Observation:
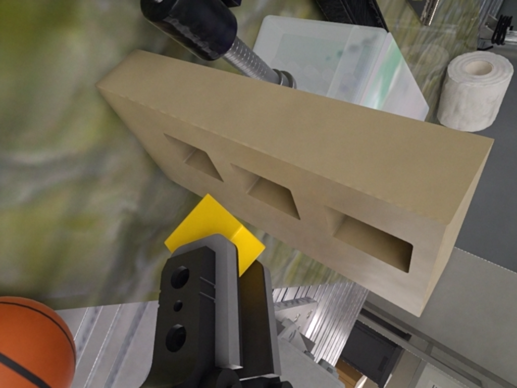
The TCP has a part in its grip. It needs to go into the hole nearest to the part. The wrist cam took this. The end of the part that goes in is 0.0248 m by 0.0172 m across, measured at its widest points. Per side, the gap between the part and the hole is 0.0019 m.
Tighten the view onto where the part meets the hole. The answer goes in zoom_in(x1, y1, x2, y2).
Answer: zoom_in(160, 110, 320, 270)
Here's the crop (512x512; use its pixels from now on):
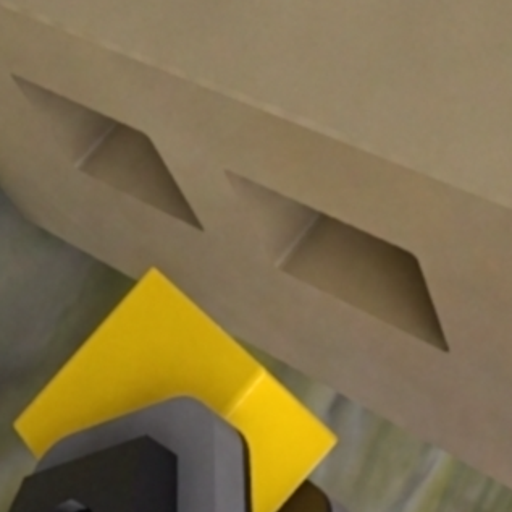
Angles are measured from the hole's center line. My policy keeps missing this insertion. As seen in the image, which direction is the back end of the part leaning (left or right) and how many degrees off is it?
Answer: Left, 4 degrees
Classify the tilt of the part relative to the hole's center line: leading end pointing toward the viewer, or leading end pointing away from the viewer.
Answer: toward
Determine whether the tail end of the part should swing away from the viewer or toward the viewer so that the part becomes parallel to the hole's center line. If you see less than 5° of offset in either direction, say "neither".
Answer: toward
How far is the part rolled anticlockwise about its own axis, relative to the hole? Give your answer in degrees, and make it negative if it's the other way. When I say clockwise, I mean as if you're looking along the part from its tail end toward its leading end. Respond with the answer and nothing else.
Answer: 9
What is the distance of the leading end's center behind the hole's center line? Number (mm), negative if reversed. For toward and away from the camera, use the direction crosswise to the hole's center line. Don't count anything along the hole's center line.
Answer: -1
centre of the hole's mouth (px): [336, 261]
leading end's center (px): [243, 351]
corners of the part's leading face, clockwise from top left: [150, 264], [267, 371], [341, 441], [225, 335]
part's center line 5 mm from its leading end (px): [213, 383]
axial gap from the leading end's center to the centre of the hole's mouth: 16 mm
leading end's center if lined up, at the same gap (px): [256, 363]
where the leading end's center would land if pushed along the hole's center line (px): [325, 249]
